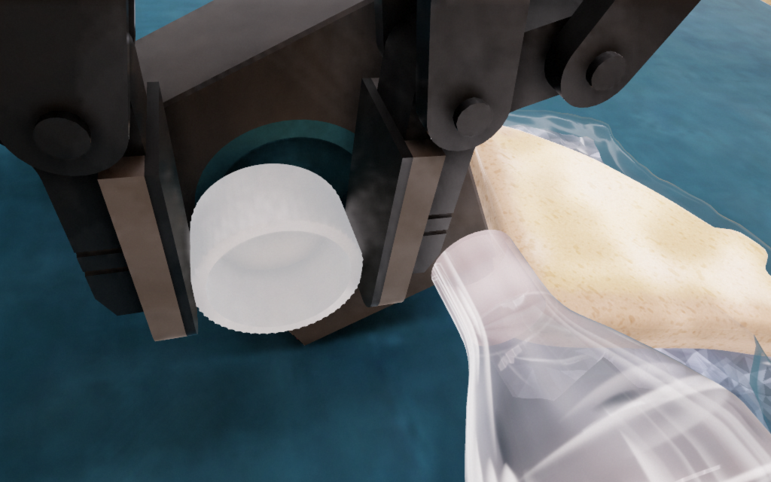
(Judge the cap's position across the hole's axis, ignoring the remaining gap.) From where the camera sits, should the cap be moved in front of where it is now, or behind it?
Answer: behind

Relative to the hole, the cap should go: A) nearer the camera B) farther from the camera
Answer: B

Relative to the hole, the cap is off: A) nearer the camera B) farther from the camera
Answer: A

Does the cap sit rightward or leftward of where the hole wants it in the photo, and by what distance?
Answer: Leftward, 6.2 mm

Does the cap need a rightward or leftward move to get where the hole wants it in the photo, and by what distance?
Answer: Rightward, 6.2 mm
